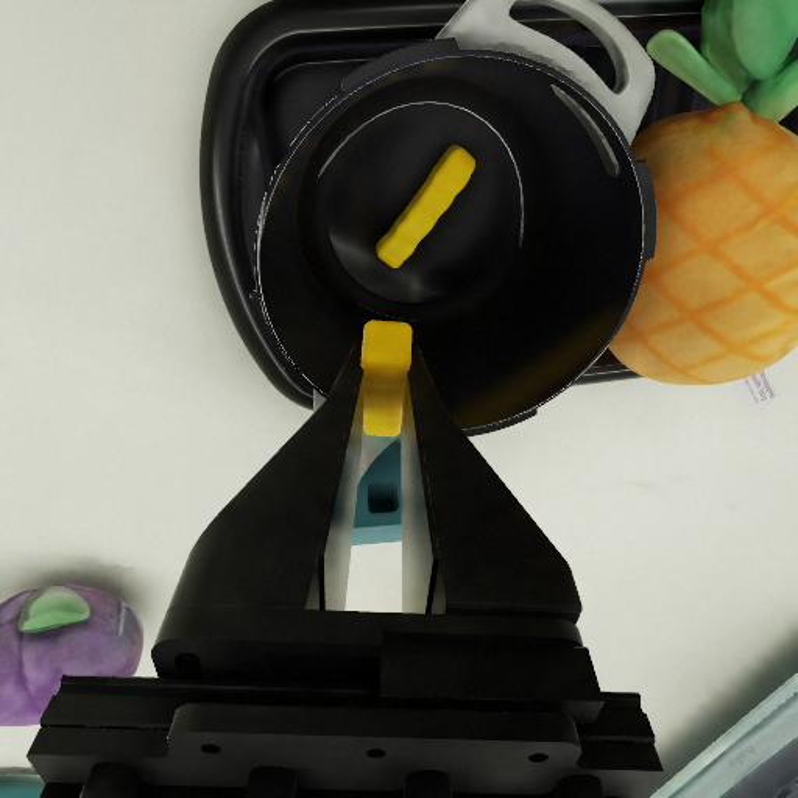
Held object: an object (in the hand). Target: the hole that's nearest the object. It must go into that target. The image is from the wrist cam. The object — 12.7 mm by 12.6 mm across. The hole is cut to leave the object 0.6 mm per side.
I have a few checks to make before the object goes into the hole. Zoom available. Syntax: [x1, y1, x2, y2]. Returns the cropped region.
[260, 300, 500, 540]
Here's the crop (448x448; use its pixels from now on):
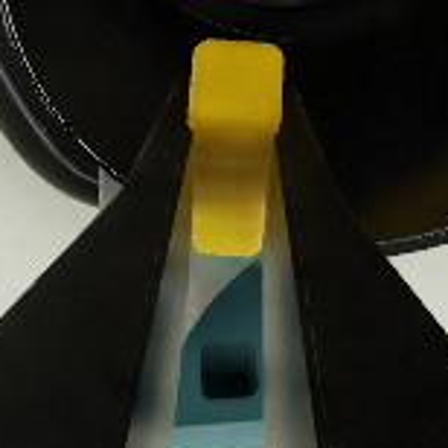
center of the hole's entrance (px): [228, 370]
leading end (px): [227, 227]
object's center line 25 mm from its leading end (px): [230, 167]
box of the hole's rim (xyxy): [198, 340, 259, 400]
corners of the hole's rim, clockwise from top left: [198, 345], [254, 340], [259, 395], [202, 400]
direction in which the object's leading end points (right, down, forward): [-0.05, 0.40, 0.92]
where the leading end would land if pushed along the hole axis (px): [218, 361]
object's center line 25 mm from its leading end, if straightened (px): [231, 160]
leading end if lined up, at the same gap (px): [242, 238]

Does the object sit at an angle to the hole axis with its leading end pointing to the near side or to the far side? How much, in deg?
3° to the far side

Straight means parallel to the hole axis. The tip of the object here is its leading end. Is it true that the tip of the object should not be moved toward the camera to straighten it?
No

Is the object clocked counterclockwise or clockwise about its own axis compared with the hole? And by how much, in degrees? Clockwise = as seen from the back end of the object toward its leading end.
8° clockwise

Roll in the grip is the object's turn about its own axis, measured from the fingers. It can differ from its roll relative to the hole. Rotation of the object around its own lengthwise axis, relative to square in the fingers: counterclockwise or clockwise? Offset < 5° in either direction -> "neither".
neither

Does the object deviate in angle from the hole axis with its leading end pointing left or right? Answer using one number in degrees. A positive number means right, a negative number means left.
0
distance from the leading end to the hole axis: 3.3 mm
